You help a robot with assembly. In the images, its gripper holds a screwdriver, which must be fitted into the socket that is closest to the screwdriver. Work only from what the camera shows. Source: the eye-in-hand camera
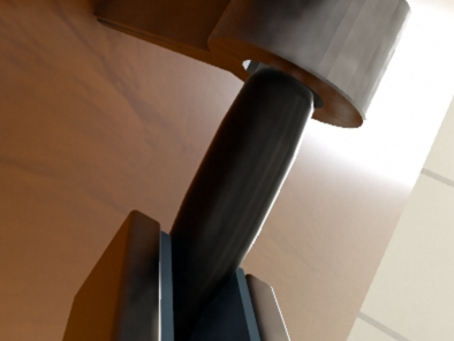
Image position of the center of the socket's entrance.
(282, 84)
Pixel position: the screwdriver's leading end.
(288, 77)
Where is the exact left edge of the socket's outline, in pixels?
(242, 62)
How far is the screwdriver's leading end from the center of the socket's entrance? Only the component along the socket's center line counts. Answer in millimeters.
1.5 mm
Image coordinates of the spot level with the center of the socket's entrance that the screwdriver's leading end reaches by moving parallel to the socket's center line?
(292, 70)
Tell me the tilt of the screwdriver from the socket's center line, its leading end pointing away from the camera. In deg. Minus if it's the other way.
-1
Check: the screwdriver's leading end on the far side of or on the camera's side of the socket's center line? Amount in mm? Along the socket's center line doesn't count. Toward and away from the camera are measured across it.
Camera's side, 13.7 mm
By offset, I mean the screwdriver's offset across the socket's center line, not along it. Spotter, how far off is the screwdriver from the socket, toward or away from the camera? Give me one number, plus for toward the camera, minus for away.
+13.7 mm
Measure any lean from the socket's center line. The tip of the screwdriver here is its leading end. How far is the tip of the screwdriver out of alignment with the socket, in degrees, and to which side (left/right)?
2 degrees, left
